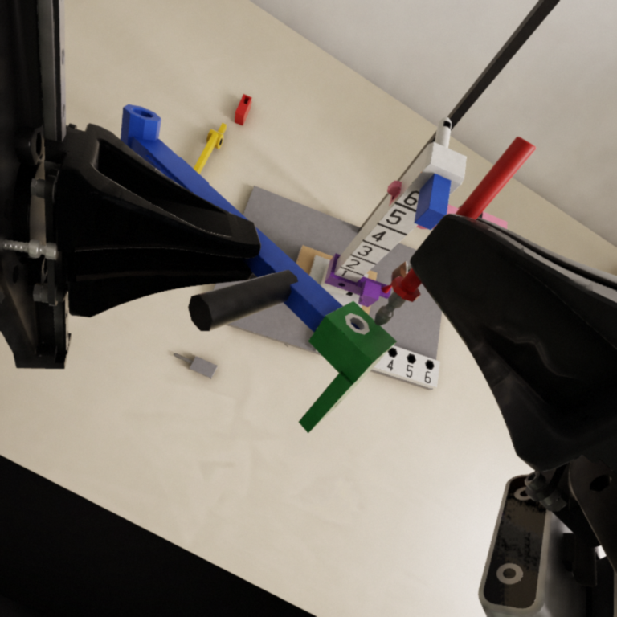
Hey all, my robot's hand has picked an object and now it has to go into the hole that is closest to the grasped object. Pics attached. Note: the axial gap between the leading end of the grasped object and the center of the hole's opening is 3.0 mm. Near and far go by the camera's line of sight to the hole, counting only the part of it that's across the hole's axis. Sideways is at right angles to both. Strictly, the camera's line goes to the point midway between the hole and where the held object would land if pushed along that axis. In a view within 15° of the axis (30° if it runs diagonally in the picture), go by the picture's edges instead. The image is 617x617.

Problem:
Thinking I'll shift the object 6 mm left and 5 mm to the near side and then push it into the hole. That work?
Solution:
Yes. It's already straight, so go ahead.
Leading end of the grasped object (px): (377, 323)
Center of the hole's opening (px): (357, 323)
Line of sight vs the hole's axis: 57 deg
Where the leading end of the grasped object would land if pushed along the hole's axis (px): (373, 327)
